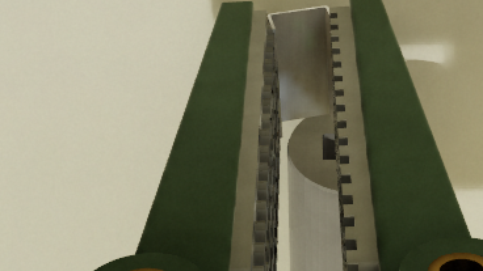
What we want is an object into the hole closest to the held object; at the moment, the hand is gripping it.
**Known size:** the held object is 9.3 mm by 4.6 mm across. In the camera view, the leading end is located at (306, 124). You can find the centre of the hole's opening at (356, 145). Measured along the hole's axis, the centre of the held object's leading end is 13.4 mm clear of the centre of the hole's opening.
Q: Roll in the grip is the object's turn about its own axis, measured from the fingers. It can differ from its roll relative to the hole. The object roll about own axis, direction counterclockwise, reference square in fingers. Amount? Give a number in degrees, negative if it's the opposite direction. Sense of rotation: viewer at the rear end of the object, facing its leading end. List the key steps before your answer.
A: Across its leading end, its midline runs from (277, 129) to (335, 120)
Square in the fingers, that would run from (276, 126) to (336, 123)
So it's rolled about 11° counterclockwise
Answer: 11
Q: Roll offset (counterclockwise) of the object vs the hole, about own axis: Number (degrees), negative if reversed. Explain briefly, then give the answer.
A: Across its leading end, its midline runs from (277, 129) to (335, 120)
Matched to the hole, that would run from (276, 126) to (336, 123)
So it's rolled about 12° counterclockwise
Answer: 12
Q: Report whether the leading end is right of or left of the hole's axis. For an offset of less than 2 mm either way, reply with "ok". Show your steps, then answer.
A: Leading end at (306, 124), hole at (356, 145)
Gap along the axis ≈ 13.4 mm
Pushed straight in, it lands at (307, 188)
Its miss has a component of 49.3 px left
Scale that way ≈ 6.03 px/mm
Offset = 49.3 / 6.03 = 8.2 mm
Answer: Left
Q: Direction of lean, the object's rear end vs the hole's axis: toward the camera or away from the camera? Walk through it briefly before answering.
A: If it were straight, the object would be seen about 50° from end-on
It's seen about 55° from end-on
Its rear end leans 55 - 50 = 5° away from the camera, so its leading end points toward the camera
Answer: Away
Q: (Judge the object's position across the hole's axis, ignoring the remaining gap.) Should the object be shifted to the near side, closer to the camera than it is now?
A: No
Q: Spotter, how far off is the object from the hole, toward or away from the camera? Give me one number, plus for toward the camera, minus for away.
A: +10.6 mm
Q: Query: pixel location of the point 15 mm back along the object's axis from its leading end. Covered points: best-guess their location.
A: (302, 43)
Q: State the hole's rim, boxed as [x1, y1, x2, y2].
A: [322, 132, 391, 159]
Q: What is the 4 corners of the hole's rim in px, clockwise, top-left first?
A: (322, 133), (389, 132), (391, 158), (322, 159)
